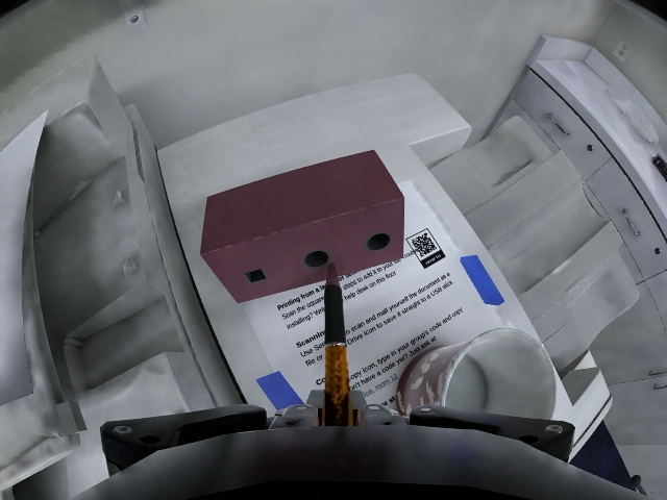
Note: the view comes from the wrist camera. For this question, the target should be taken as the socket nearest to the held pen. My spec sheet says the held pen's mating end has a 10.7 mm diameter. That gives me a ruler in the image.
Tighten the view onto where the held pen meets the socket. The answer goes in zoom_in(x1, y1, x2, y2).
zoom_in(270, 210, 380, 320)
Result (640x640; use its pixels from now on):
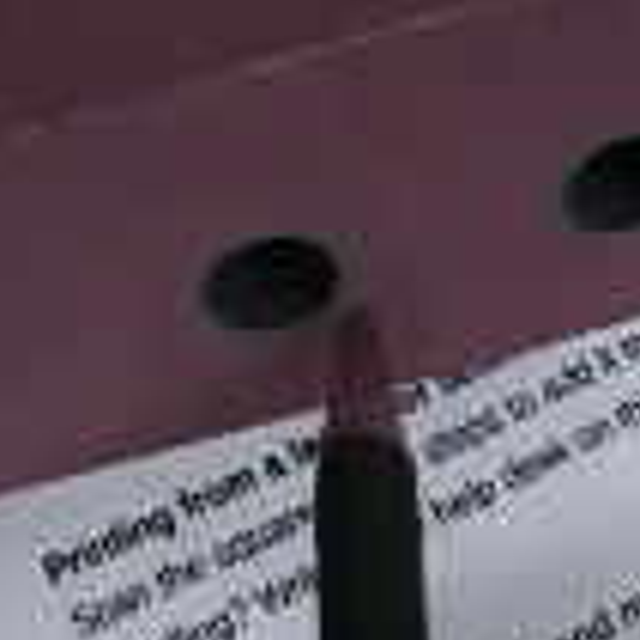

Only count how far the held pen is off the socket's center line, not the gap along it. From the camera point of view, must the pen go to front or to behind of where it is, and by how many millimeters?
To front, 4.4 mm

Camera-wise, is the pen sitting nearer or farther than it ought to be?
farther

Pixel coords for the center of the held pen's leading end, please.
x=358, y=318

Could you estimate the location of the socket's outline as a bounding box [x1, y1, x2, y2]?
[201, 237, 338, 331]

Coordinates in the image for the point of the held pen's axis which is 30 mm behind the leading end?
x=369, y=562

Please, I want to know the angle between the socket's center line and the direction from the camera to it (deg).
50°

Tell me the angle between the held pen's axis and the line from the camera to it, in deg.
53°

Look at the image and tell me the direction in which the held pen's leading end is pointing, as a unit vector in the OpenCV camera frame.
[-0.04, -0.76, 0.64]

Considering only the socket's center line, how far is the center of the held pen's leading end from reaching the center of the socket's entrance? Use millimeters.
3.8 mm

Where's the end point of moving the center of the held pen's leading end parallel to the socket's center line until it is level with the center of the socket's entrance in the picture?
x=350, y=291

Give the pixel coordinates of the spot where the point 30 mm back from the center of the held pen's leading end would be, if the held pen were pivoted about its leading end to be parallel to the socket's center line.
x=423, y=551

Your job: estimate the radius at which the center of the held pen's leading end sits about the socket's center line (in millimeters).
9.4 mm
